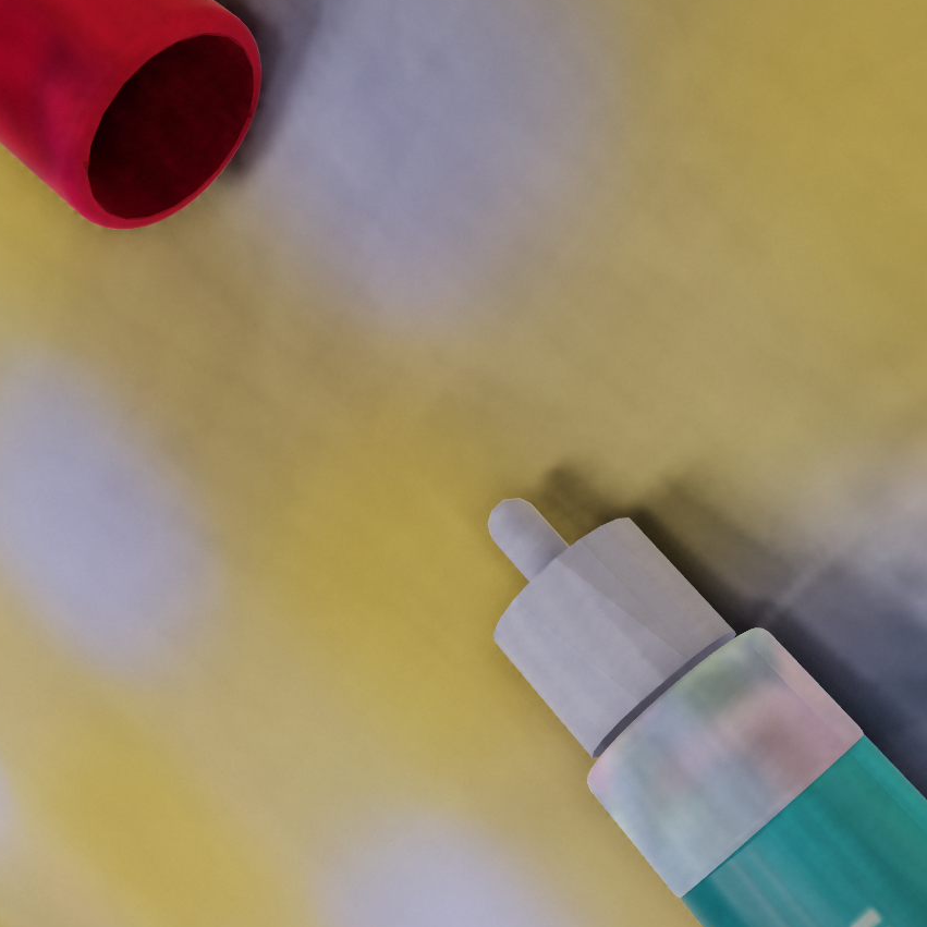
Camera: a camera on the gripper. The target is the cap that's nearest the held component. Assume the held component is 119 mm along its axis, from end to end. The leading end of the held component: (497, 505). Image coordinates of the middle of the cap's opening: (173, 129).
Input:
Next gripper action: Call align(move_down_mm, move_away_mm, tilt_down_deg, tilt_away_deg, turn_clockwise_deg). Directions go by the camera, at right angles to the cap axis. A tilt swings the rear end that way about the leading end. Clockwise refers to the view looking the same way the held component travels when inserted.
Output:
align(-6.0, -8.9, -8, 11, 0)

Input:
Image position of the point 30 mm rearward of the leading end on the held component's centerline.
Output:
(801, 849)

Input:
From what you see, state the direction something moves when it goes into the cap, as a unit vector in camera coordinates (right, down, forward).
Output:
[-0.77, -0.62, 0.11]

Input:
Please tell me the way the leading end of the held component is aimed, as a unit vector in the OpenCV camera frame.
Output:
[-0.65, -0.70, 0.30]

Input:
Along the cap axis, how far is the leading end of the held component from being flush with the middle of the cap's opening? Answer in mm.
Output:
30.6 mm

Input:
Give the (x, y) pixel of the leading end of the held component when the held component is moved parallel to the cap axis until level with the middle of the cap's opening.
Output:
(174, 241)

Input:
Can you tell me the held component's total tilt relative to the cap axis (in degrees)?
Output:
14°
